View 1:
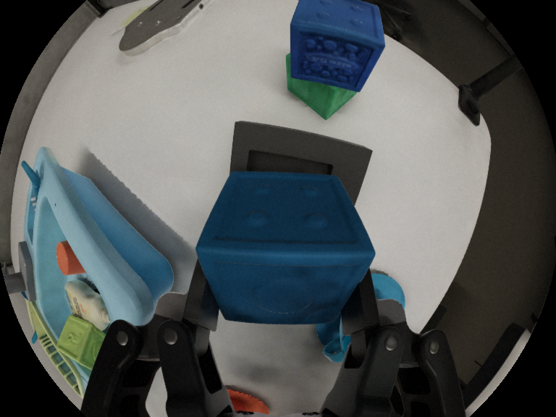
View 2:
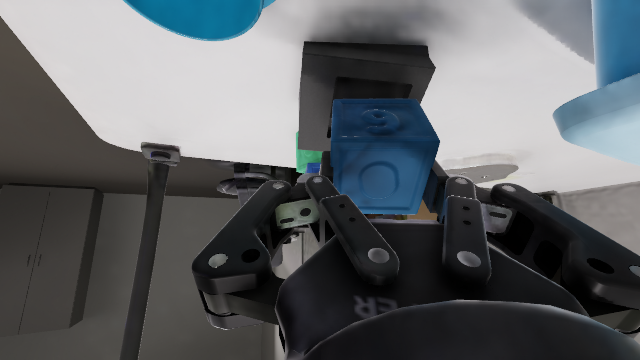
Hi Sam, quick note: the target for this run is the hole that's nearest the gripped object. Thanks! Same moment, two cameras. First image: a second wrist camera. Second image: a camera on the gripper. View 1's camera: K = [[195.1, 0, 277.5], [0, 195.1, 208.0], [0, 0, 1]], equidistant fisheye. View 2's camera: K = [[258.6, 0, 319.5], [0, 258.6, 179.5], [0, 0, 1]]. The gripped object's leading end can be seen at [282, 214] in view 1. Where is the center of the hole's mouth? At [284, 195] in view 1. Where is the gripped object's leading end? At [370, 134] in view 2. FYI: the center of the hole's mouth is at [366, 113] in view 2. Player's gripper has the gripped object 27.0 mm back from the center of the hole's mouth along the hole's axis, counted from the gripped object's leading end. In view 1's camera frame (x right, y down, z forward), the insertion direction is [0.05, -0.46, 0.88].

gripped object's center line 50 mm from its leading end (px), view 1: [282, 292]
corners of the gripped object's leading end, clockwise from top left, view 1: [230, 169], [338, 174], [321, 248], [239, 245]
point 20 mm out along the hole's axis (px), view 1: [283, 208]
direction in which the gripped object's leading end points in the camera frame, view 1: [0.02, -0.58, 0.81]
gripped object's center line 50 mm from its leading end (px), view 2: [378, 177]
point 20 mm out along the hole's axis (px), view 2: [368, 128]
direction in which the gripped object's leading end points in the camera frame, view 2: [0.06, -0.64, 0.77]
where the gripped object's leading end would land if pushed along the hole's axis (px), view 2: [366, 113]
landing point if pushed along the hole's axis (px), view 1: [283, 195]

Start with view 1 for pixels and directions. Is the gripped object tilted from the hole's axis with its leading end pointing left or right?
left

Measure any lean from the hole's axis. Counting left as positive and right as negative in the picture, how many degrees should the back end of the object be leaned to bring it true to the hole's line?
2°

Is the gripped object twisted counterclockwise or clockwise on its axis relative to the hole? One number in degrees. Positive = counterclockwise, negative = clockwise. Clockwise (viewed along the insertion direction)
8

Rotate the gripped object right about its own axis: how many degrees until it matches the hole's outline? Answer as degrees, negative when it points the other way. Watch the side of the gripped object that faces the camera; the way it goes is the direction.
8

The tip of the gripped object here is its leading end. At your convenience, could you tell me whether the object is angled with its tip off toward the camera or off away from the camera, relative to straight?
Toward

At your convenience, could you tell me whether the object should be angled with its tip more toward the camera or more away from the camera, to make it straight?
Away
